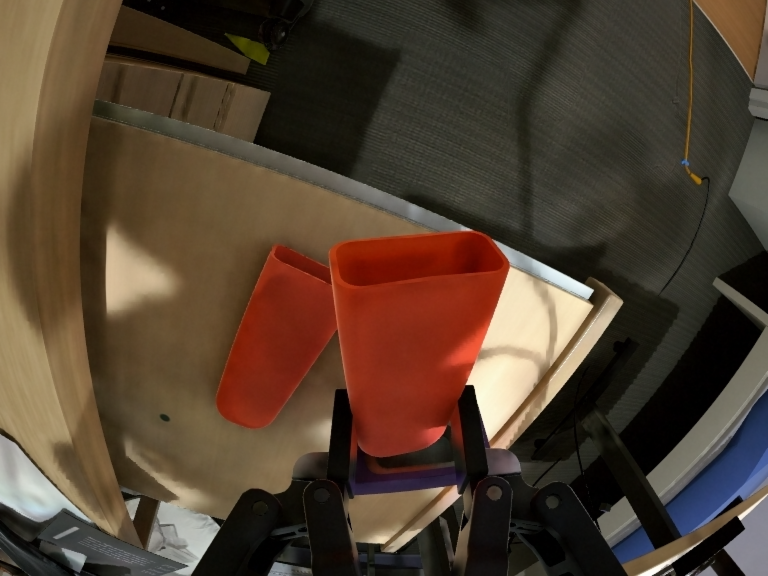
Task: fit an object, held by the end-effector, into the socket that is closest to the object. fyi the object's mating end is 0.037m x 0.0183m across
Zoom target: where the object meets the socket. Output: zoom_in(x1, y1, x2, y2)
zoom_in(230, 160, 590, 520)
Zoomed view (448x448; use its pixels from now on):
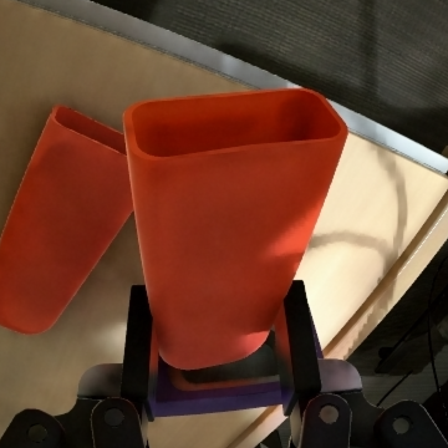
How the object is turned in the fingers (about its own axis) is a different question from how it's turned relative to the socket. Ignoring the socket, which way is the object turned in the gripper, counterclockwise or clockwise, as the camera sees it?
It's turned counterclockwise in the gripper.
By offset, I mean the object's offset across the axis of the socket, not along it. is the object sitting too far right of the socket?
no
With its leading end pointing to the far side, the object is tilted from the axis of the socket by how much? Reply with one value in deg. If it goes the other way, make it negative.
-1
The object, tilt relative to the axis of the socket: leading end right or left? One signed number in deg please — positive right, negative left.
1
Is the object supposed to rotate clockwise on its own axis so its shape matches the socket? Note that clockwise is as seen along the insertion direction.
yes
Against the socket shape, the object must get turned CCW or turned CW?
CW
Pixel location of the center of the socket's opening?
[232, 355]
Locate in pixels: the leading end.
[208, 349]
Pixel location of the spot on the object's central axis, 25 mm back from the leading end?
[212, 316]
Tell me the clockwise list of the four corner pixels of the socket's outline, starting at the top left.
[177, 336], [276, 327], [287, 373], [182, 385]
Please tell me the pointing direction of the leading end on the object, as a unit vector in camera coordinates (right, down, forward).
[-0.03, 0.76, 0.65]
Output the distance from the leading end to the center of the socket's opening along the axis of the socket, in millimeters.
2.9
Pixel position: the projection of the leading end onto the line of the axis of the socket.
[232, 352]
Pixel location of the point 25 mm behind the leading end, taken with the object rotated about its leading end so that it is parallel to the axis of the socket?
[213, 317]
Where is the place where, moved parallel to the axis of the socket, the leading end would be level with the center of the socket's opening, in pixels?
[207, 352]
